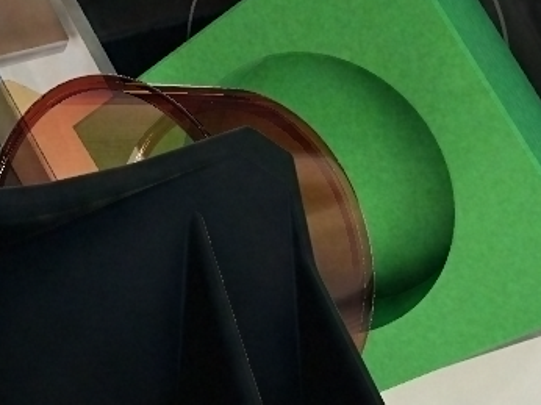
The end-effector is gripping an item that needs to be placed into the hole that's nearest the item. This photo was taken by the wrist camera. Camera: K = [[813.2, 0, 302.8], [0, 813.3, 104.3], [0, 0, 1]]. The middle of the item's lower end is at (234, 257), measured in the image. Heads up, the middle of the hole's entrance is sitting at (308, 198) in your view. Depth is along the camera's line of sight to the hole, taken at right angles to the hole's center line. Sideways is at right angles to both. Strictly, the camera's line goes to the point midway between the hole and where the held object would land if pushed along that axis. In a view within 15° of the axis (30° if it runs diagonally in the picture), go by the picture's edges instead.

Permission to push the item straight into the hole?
Not yet. Tilt the item's back end 17° toward the bottom of the picture and 4° to the near side, pivoting on its leading end. Then push it straight in.

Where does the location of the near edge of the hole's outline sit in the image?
(415, 109)

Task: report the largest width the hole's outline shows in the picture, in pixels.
298 px

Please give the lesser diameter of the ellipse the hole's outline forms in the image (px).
256 px

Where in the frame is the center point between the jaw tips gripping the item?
(251, 151)

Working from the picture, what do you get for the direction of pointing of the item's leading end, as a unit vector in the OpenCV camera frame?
[0.60, -0.03, 0.80]

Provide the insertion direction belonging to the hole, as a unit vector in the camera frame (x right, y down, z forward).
[0.40, -0.22, 0.89]

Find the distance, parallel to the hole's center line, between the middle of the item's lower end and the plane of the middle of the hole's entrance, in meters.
0.043 m

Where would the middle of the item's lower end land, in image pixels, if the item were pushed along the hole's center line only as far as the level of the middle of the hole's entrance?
(306, 198)
